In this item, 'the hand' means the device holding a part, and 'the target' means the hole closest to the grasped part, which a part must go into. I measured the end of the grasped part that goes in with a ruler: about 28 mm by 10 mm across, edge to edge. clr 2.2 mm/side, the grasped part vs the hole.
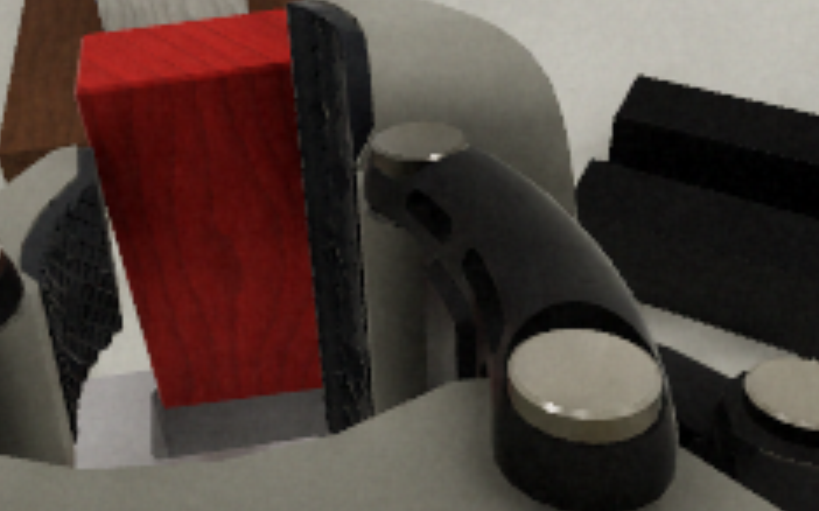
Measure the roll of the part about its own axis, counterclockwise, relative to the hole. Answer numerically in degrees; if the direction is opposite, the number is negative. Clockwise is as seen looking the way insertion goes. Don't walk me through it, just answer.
-1
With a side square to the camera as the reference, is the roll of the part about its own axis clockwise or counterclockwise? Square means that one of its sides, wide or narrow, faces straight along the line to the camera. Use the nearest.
clockwise
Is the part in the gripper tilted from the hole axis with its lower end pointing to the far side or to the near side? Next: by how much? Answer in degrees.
near side, 1 deg
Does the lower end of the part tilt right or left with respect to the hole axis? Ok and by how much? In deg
left, 1 deg
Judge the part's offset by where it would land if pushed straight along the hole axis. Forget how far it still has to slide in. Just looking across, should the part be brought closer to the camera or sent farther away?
closer
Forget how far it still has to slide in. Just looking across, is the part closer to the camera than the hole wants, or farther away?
farther away
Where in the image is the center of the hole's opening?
(246, 409)
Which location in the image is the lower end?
(245, 388)
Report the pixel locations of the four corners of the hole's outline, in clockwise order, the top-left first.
(150, 389), (335, 361), (349, 431), (151, 461)
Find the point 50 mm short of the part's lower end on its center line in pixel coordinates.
(204, 157)
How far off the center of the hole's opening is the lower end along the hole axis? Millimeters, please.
2 mm
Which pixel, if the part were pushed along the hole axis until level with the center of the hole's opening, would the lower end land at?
(246, 396)
